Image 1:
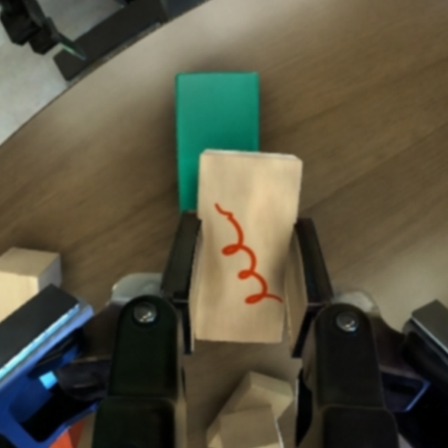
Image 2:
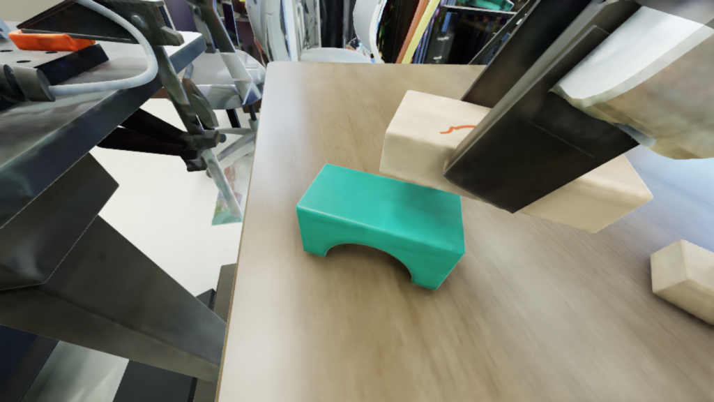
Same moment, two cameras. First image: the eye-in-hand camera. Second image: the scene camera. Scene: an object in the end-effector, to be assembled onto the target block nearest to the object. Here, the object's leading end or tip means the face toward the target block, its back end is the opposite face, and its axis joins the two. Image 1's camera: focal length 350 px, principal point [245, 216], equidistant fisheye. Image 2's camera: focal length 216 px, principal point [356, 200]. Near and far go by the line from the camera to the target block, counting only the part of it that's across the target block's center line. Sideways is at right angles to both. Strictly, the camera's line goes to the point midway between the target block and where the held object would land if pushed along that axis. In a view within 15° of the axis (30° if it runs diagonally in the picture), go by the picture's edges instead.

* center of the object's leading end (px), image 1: [243, 242]
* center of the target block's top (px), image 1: [218, 154]
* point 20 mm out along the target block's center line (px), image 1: [221, 160]
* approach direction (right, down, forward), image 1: [-0.12, -0.27, 0.96]
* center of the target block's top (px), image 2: [383, 199]
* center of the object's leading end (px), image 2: [477, 171]
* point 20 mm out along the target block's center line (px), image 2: [393, 155]
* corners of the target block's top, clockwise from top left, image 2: [325, 161], [461, 193], [467, 254], [293, 207]
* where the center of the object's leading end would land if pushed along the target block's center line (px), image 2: [457, 205]
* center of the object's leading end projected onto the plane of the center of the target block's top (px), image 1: [238, 227]
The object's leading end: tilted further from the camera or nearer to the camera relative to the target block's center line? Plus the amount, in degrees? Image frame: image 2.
further, 5°
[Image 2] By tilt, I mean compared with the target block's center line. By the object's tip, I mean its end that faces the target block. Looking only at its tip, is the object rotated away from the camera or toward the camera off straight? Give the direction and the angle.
Away from the camera, 5°
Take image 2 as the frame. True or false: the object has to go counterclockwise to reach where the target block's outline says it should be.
True.
